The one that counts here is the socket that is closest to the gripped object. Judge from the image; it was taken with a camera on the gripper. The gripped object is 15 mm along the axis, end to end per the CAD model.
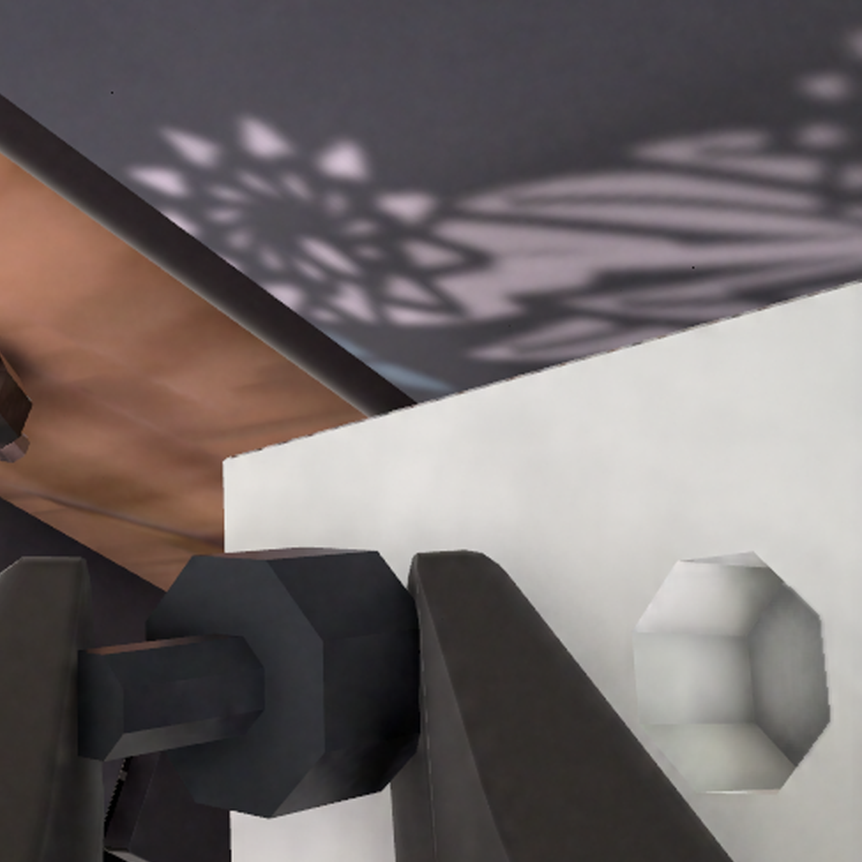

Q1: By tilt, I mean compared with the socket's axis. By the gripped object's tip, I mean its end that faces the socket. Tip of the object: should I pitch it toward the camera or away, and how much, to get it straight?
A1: Toward, 11°
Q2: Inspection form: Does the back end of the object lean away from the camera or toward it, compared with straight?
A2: The back end leans 11° toward the camera.
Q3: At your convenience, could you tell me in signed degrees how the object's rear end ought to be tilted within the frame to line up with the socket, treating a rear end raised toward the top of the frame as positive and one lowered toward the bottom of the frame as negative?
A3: +6°
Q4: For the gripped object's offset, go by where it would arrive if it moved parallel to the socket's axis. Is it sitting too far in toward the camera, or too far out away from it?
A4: Too far out away from it
